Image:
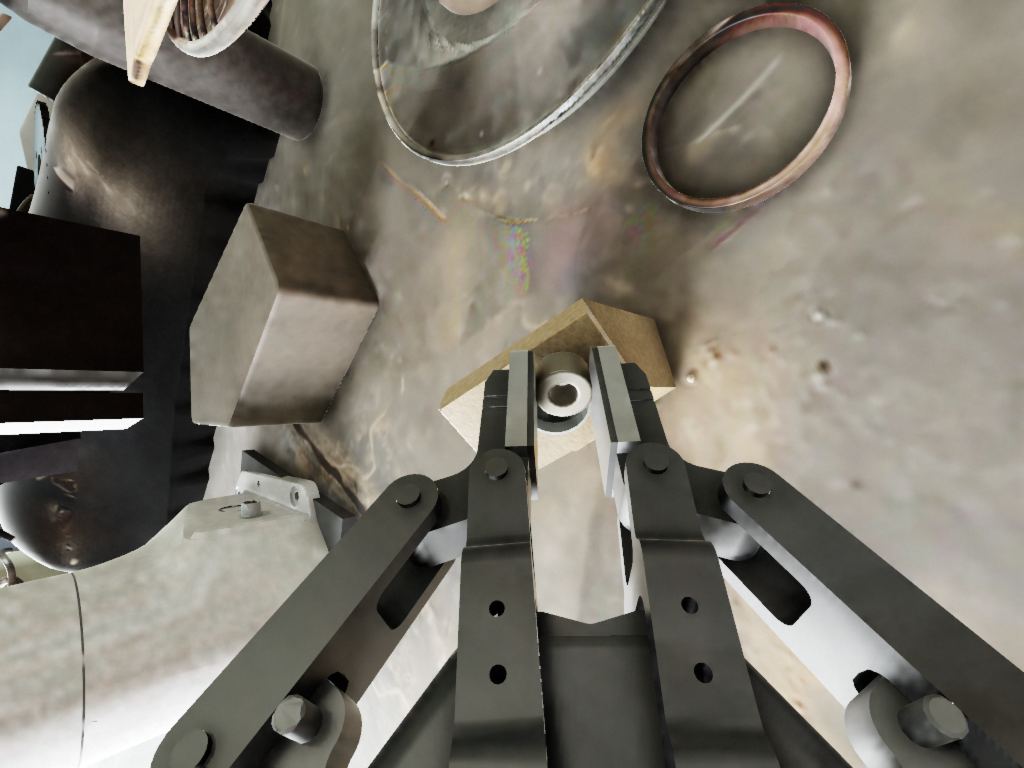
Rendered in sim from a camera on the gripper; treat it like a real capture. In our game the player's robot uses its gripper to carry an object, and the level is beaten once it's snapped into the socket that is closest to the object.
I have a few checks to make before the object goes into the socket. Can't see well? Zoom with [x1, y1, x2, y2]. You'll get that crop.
[460, 220, 700, 460]
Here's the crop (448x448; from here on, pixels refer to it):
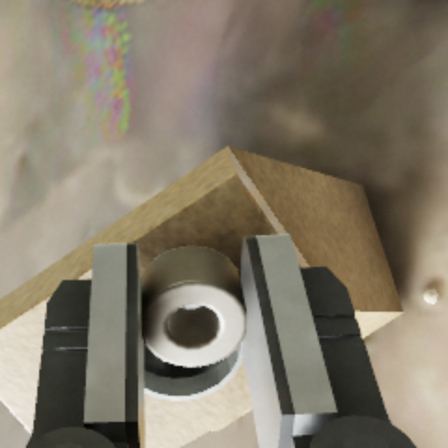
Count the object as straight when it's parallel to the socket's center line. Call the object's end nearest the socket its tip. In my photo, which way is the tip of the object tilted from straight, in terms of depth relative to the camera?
Toward the camera
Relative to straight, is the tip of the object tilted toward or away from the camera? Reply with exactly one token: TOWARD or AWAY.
TOWARD
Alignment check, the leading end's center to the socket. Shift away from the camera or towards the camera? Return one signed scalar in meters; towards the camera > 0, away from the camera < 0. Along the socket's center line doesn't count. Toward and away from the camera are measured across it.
-0.0118
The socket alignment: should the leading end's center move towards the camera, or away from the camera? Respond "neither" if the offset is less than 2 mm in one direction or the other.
away
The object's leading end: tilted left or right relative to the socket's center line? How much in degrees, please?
left, 1 deg
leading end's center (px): (189, 287)
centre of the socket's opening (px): (178, 343)
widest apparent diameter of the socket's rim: 126 px
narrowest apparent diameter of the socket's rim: 110 px
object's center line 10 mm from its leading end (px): (193, 324)
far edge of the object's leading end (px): (192, 328)
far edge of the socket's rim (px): (181, 396)
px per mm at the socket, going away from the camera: 5.1
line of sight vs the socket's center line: 28 deg
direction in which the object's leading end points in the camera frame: [0.03, -0.59, 0.81]
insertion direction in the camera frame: [0.06, -0.43, 0.90]
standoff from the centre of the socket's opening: 0.0029 m
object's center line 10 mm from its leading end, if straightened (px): (192, 314)
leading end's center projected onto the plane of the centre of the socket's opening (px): (189, 280)
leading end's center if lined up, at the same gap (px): (178, 351)
